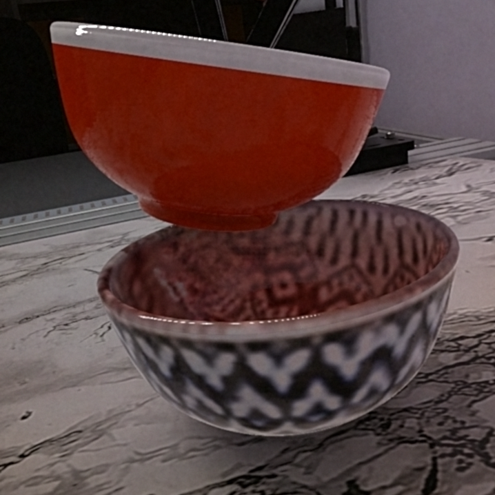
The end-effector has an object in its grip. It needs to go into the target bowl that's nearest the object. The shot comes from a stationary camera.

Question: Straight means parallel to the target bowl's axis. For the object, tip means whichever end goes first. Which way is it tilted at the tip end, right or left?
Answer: left

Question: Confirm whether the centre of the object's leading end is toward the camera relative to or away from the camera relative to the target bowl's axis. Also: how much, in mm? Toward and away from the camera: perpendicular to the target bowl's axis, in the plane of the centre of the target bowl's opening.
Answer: away, 30.4 mm

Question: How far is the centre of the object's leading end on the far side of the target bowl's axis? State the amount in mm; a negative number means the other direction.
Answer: 30.4

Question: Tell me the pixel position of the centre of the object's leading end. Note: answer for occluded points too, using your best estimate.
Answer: (208, 211)

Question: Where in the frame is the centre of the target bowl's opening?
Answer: (274, 244)

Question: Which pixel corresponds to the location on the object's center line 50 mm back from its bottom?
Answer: (222, 78)

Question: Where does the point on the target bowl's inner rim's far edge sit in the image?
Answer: (261, 204)

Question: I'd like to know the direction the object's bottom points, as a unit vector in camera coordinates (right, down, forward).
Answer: [-0.13, 0.95, 0.29]

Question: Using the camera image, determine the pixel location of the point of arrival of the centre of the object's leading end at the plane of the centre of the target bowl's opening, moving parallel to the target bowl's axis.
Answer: (211, 228)

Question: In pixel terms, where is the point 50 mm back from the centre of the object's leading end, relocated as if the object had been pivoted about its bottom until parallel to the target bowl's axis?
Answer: (188, 78)

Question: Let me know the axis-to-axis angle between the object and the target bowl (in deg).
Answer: 14.4°
